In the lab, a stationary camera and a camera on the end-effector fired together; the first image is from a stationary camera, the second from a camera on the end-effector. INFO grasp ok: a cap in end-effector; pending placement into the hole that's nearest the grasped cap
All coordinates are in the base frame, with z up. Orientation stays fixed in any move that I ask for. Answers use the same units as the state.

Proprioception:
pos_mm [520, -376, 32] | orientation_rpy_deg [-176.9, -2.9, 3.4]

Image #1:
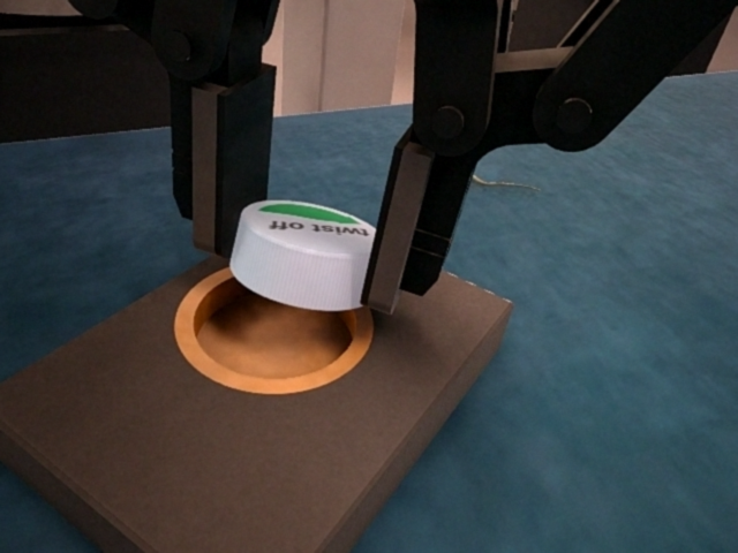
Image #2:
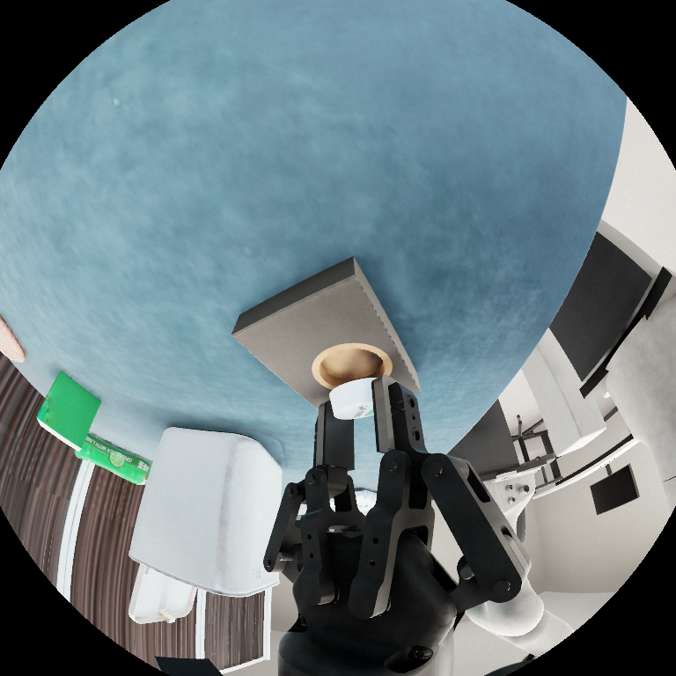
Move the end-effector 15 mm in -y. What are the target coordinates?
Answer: [520, -391, 32]
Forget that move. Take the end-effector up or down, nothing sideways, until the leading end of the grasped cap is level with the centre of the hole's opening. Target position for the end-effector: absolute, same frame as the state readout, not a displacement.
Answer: [520, -376, 25]
